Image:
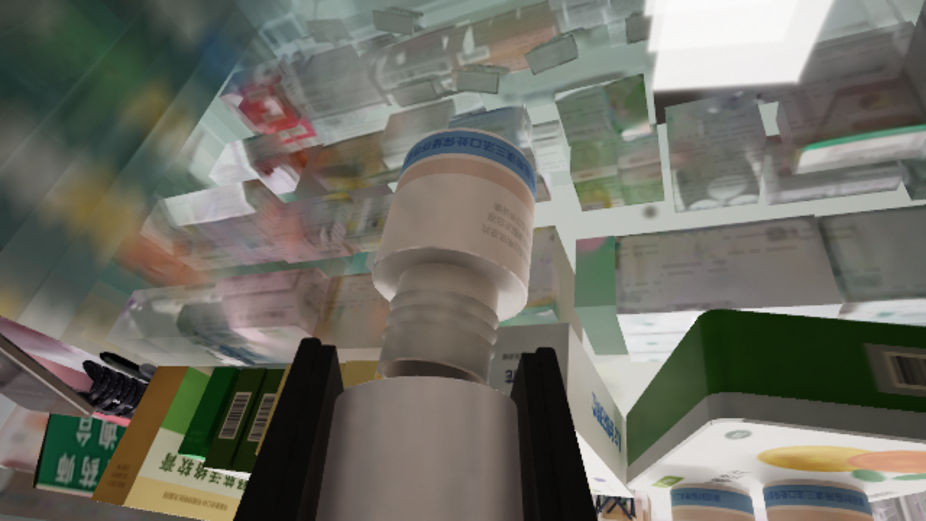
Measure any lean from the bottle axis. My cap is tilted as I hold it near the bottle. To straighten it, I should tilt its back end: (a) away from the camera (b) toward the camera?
a
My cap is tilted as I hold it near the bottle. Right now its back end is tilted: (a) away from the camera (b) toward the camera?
b
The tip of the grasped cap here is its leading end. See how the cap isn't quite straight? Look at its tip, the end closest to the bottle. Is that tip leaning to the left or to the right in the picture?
Left
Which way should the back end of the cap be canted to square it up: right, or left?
It should be canted left.
